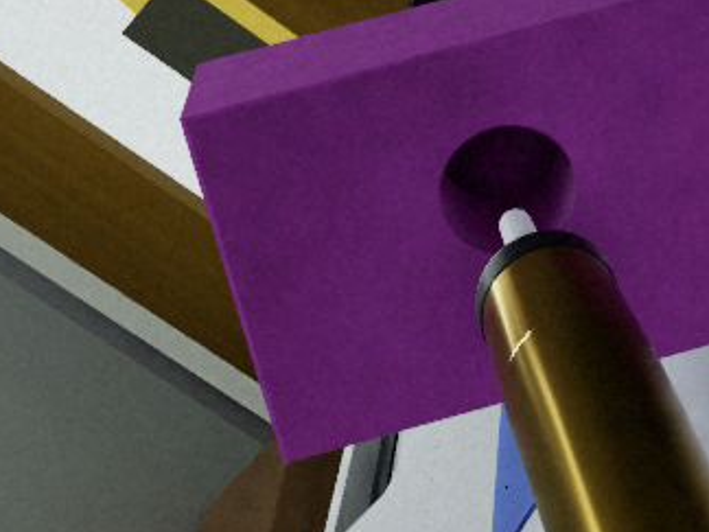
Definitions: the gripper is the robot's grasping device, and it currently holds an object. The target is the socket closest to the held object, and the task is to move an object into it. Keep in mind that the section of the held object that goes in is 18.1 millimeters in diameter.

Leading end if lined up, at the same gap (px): (514, 223)
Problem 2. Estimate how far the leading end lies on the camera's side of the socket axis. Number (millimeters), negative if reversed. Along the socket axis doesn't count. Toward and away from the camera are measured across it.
-0.1
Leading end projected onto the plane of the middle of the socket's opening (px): (508, 191)
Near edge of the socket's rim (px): (495, 126)
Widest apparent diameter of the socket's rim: 138 px
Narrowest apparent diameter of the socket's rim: 128 px
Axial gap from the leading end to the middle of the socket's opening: 11.3 mm
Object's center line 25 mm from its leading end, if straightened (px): (531, 309)
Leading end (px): (514, 223)
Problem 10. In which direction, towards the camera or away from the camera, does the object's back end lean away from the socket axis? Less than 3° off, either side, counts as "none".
none
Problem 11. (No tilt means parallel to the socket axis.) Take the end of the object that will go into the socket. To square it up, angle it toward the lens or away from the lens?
Away from the lens
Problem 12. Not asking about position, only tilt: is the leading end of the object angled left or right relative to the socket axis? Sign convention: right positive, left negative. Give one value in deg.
-6
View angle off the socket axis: 25°
